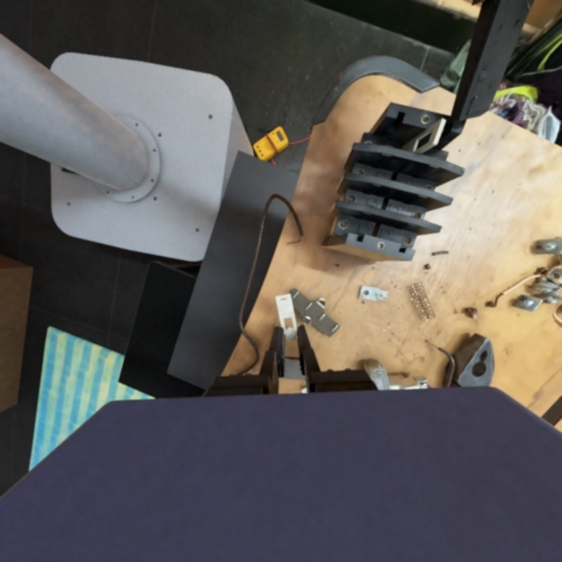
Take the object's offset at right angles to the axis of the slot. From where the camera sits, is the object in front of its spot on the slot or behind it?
behind
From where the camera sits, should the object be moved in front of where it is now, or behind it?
in front
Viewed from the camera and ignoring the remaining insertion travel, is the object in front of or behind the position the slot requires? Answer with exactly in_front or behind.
behind
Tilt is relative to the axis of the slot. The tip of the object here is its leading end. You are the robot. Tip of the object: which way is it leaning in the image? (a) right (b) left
a
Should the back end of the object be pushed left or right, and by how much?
Right, 13.5°
